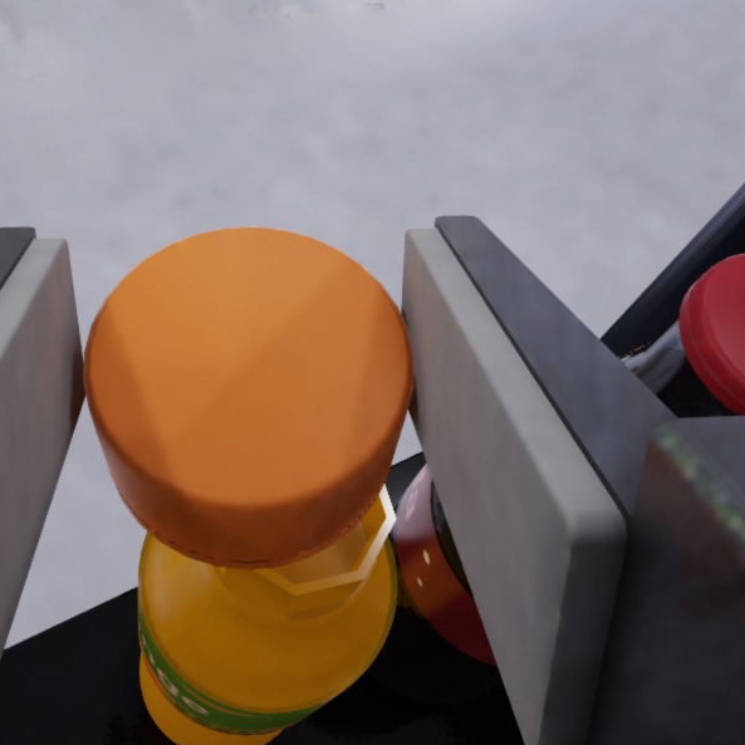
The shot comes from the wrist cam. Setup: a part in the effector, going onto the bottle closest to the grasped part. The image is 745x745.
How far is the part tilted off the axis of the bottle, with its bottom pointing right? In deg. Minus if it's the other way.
7
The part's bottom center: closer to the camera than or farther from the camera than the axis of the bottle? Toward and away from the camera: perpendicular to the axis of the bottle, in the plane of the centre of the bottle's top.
closer
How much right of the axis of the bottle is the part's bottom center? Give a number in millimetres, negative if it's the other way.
-10.0
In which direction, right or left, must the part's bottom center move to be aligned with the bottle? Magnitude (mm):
10.0 mm right
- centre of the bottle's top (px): (306, 503)
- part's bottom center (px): (250, 429)
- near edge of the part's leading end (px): (195, 561)
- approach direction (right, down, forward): [-0.16, 0.48, 0.86]
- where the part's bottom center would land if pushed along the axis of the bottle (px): (228, 512)
